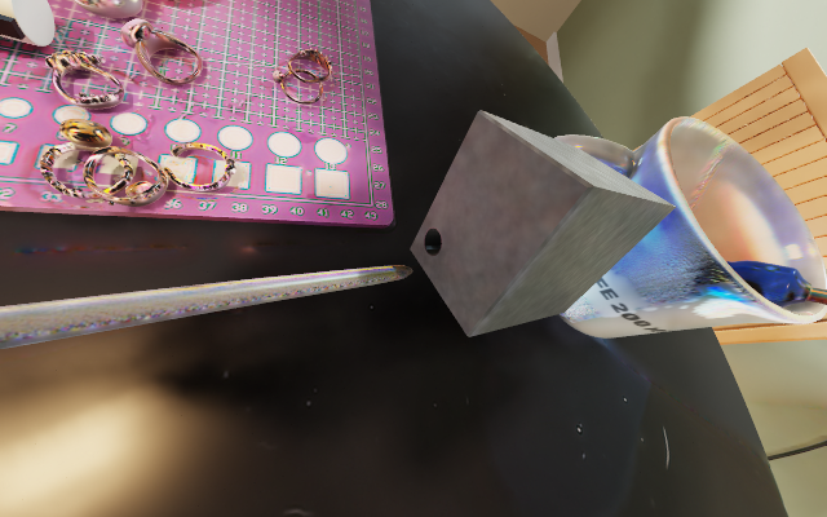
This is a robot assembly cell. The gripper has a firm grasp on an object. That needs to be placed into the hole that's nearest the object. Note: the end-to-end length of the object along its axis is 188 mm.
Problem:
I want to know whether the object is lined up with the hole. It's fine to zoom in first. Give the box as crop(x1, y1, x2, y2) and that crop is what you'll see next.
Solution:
crop(300, 130, 490, 320)
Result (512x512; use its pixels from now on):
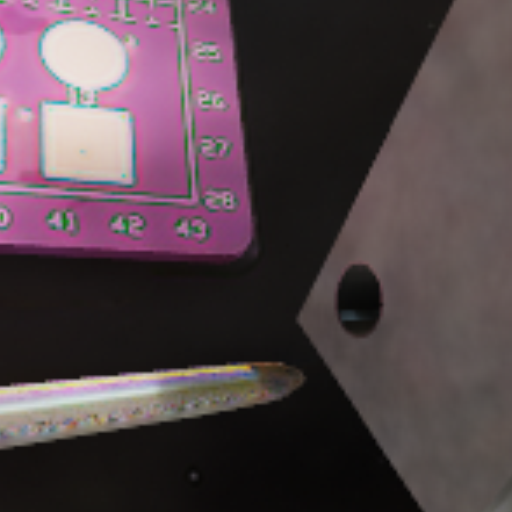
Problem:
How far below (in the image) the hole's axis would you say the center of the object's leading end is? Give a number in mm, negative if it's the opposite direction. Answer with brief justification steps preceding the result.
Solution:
Leading end at (302,377), hole at (358,299)
Gap along the axis ≈ 6.7 mm
Pushed straight in, it lands at (354,374)
Its miss has a component of 75.2 px down in the image
Scale that way ≈ 9.58 px/mm
Offset = 75.2 / 9.58 = 7.8 mm
Final answer: 7.8
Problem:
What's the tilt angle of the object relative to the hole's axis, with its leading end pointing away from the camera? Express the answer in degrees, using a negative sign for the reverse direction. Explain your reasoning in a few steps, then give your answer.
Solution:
If it were straight, the object would be seen about 55° from end-on
It's seen about 44° from end-on
Its tail end leans 55 - 44 = 11° towards the camera, so its leading end points away from the camera
Final answer: 11
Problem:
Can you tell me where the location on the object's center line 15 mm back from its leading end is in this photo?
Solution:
(181,391)
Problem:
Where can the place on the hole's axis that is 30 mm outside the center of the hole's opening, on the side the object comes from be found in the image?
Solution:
(74,296)
